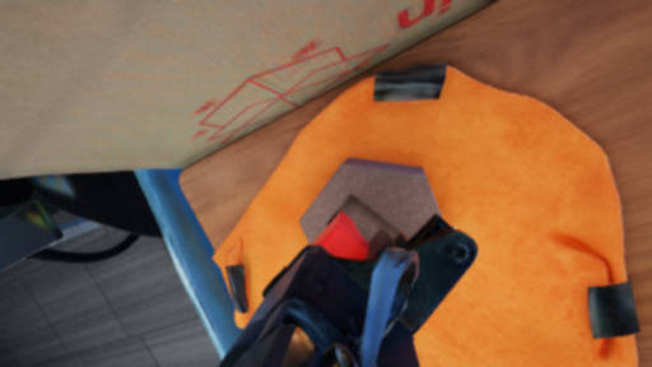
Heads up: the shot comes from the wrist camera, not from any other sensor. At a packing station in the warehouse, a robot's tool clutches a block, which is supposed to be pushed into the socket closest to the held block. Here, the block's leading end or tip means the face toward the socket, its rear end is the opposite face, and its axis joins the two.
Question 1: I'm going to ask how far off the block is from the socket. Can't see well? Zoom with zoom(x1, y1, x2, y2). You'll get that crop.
zoom(260, 170, 440, 350)
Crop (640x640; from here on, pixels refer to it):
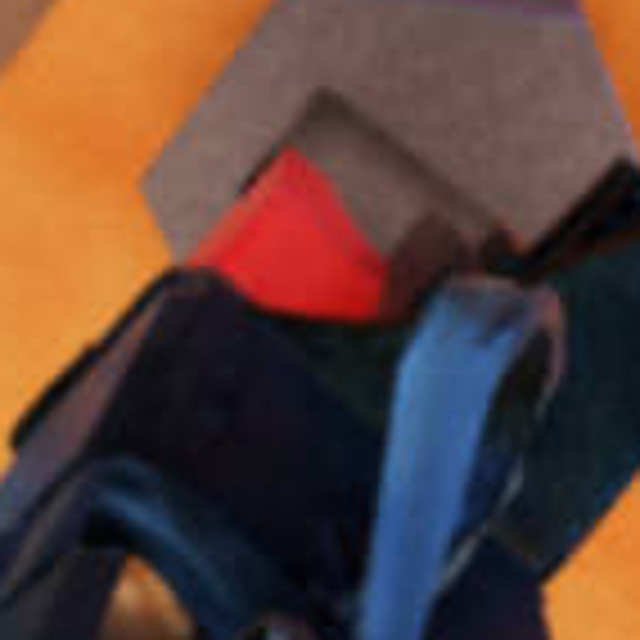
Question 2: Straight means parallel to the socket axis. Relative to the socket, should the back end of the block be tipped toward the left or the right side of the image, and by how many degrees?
Toward the left side, 6 degrees
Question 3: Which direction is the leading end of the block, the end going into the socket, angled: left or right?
left
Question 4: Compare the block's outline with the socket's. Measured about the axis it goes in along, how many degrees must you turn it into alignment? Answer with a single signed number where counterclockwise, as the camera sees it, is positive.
+4 degrees
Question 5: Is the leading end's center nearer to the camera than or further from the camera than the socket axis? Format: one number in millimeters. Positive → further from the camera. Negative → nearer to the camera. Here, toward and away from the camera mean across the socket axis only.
5.1
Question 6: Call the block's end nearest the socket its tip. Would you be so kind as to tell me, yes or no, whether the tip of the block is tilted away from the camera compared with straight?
Yes
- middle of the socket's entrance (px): [398, 234]
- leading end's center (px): [361, 319]
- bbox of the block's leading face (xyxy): [178, 144, 550, 490]
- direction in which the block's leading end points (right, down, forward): [0.11, -0.12, 0.99]
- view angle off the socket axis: 25°
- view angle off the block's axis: 22°
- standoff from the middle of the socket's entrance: 25.8 mm
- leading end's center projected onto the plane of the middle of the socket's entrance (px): [378, 253]
